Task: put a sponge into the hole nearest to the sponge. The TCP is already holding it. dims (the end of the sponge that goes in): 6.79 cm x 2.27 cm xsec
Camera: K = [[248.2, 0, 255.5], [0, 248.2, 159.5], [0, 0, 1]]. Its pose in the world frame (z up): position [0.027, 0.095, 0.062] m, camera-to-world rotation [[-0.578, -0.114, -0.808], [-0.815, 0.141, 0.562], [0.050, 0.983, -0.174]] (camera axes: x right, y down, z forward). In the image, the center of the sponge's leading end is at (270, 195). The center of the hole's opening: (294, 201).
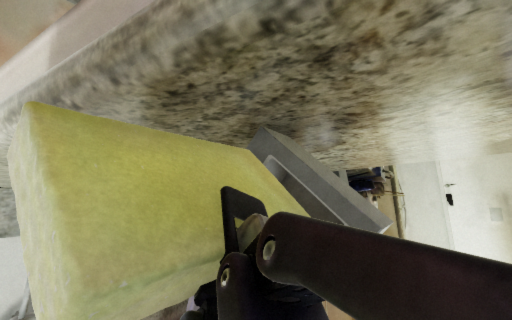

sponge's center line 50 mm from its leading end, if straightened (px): (214, 195)
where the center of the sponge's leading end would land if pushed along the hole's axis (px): (289, 195)
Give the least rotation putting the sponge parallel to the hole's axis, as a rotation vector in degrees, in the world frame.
[0, 1, 1]
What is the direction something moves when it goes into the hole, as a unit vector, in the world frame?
[-1.00, 0.00, 0.00]
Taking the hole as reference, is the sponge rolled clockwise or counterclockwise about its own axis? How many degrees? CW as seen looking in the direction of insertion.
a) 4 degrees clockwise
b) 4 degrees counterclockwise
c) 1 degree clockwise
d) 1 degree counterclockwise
a
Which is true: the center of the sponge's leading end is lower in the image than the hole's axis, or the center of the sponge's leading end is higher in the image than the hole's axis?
higher
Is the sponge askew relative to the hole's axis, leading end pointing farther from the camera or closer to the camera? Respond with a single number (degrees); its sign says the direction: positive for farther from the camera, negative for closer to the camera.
1
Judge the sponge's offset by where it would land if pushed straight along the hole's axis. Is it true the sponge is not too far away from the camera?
No
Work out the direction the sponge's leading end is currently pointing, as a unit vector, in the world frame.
[-1.00, 0.01, -0.02]
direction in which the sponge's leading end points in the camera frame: [0.56, 0.10, 0.82]
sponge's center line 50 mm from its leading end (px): (215, 197)
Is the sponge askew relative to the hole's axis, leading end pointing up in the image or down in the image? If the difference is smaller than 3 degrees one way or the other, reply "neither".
neither
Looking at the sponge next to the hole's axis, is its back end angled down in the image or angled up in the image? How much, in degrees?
down, 1 degree
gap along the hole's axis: 0.025 m
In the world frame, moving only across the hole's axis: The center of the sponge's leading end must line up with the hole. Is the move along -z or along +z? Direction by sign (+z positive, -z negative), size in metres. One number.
0.004
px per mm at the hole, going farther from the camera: 1.3
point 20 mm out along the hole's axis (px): (280, 202)
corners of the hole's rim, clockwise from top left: (272, 156), (346, 225), (320, 254), (253, 182)
